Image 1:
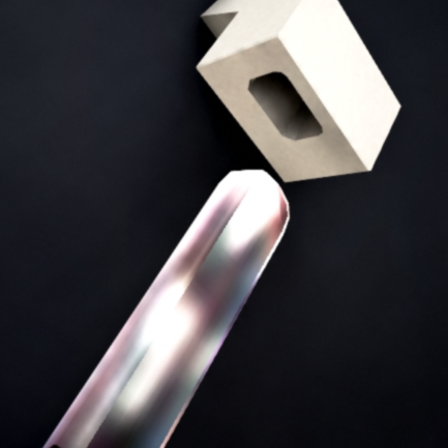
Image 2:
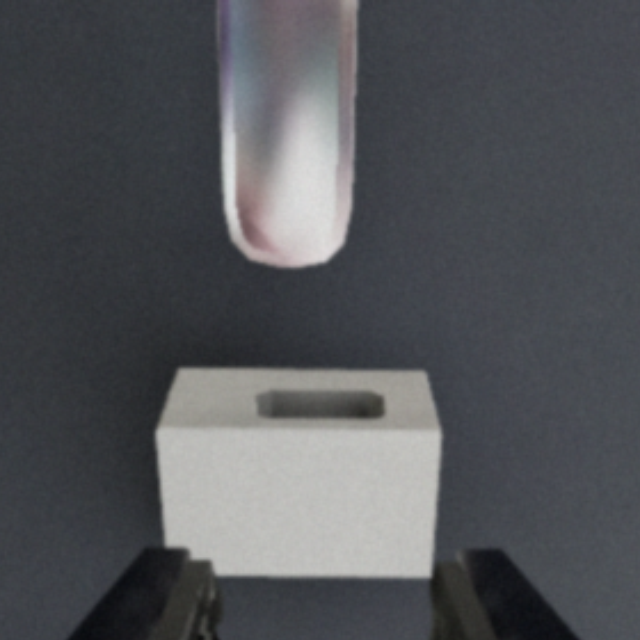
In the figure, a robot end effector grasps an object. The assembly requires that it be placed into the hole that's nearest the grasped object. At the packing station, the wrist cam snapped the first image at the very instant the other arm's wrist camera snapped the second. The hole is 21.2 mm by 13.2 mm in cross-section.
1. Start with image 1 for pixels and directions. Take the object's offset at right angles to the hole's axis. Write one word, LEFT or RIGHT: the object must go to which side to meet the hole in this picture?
LEFT
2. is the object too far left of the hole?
no
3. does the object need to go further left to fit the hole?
yes
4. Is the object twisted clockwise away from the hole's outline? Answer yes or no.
Yes
